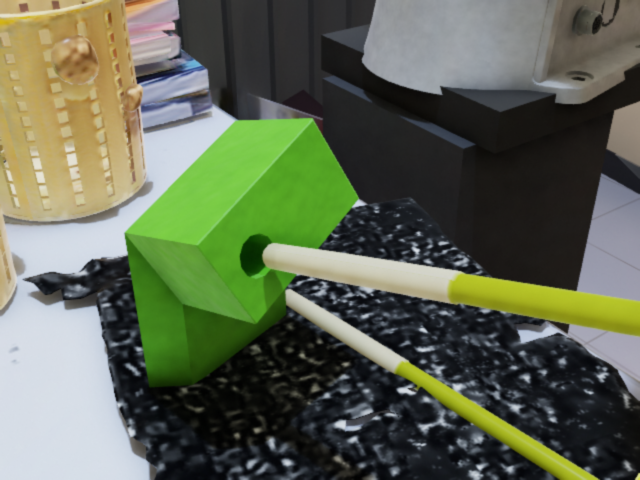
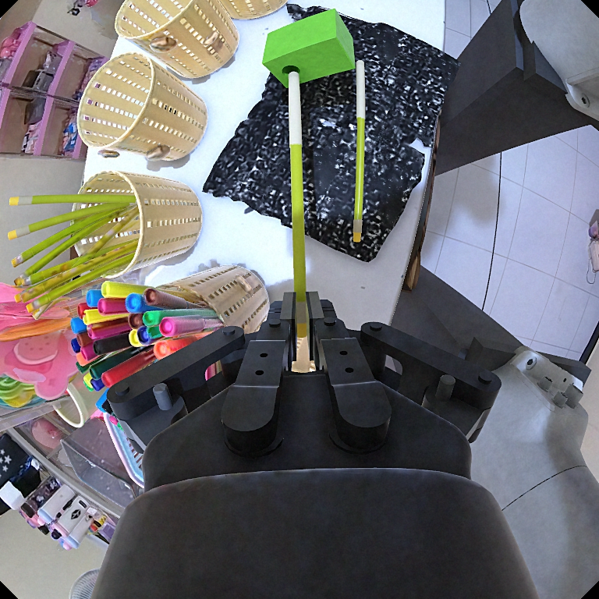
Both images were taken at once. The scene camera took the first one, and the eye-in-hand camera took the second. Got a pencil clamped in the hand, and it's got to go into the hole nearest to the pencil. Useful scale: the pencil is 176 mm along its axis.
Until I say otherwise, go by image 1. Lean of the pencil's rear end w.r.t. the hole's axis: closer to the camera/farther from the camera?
Farther
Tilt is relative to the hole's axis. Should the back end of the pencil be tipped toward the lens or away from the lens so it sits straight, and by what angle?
Toward the lens, 5°
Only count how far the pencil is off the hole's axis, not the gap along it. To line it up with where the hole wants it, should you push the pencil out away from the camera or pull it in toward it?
Pull in
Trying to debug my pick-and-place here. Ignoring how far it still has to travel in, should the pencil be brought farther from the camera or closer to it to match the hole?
Closer
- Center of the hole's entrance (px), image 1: (257, 256)
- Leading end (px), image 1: (268, 255)
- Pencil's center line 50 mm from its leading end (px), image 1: (412, 280)
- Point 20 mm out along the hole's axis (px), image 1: (304, 264)
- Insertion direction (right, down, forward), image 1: [-0.68, -0.09, 0.73]
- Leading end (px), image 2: (293, 73)
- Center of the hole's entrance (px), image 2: (291, 71)
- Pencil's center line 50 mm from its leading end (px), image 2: (295, 129)
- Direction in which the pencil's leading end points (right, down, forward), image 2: [-0.03, -1.00, -0.03]
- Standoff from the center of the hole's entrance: 2.6 mm
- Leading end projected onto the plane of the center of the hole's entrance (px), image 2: (293, 71)
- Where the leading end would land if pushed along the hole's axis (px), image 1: (263, 254)
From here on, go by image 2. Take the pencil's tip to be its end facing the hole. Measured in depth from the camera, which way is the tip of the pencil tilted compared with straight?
Toward the camera
